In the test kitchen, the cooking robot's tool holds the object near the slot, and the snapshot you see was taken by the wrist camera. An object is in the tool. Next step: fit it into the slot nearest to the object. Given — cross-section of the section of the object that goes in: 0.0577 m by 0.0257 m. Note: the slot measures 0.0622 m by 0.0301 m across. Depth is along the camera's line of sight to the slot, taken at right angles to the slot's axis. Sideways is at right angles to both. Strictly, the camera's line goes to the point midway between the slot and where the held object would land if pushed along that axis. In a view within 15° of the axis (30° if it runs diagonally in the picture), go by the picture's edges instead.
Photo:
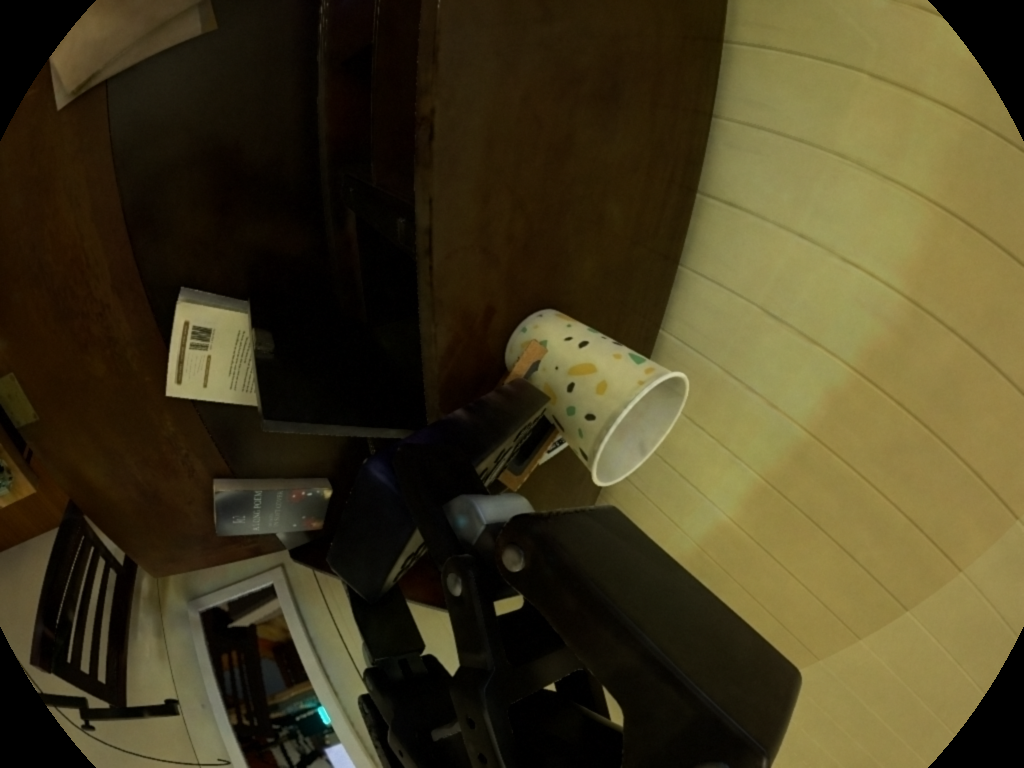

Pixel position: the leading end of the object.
(513, 422)
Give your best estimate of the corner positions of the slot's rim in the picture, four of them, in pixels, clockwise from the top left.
(535, 367), (573, 394), (520, 468), (485, 441)
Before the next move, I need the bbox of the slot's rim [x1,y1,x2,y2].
[485, 367, 573, 468]
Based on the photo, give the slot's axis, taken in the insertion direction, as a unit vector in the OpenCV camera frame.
[0.30, -0.08, 0.95]
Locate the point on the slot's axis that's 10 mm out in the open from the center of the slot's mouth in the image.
(523, 421)
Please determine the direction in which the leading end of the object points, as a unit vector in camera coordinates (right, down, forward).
[0.33, -0.19, 0.92]
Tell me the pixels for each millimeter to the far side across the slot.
1.4
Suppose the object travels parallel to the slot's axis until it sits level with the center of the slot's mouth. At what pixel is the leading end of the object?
(523, 417)
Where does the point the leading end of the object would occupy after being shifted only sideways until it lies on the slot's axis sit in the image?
(518, 424)
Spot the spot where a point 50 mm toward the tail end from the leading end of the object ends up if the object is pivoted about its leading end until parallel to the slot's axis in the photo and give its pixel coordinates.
(483, 440)
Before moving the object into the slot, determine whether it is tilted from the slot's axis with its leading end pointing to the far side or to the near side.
near side
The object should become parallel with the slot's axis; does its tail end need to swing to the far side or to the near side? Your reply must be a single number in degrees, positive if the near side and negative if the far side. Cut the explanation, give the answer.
5
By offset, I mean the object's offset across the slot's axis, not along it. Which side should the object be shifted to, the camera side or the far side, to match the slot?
The camera side, 2 mm.
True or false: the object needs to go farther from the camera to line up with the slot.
False
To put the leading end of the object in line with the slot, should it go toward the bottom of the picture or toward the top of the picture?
down
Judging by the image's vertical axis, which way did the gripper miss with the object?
Up
